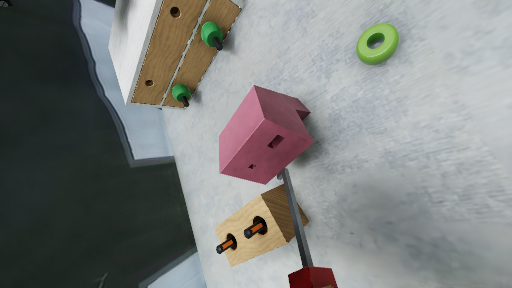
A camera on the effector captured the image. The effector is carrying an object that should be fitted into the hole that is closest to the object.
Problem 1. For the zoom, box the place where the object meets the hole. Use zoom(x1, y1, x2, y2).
zoom(220, 90, 340, 210)
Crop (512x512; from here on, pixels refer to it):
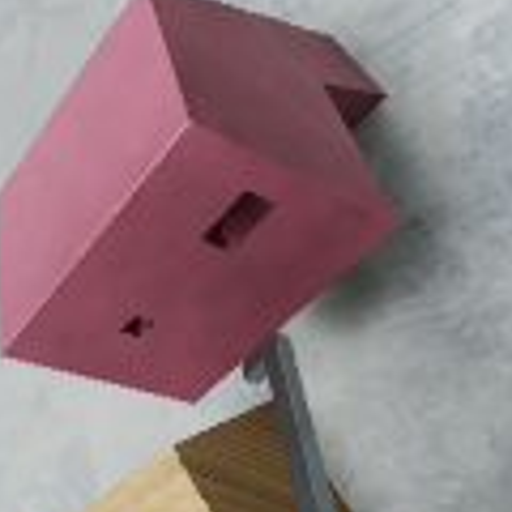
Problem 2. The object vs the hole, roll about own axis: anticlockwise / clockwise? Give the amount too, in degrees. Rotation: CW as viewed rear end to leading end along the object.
Hard to tell from this view: somewhere between 1 degree clockwise and 27 degrees anticlockwise. I'd look again from closer, or from another side.
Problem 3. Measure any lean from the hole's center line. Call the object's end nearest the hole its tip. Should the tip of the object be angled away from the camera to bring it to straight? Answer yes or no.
no
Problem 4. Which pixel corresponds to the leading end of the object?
(264, 349)
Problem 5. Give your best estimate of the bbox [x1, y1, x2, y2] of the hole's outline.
[199, 189, 277, 251]
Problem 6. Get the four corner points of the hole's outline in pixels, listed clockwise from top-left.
(245, 189), (277, 204), (230, 251), (199, 239)
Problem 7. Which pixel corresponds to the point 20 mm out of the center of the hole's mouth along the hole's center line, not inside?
(270, 316)
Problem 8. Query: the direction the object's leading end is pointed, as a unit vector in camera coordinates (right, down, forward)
[-0.07, -0.66, 0.75]
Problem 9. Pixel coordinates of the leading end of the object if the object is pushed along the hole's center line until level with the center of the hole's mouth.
(224, 224)
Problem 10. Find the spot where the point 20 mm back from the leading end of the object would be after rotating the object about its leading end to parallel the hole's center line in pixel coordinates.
(307, 482)
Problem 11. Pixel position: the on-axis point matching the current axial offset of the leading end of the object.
(280, 346)
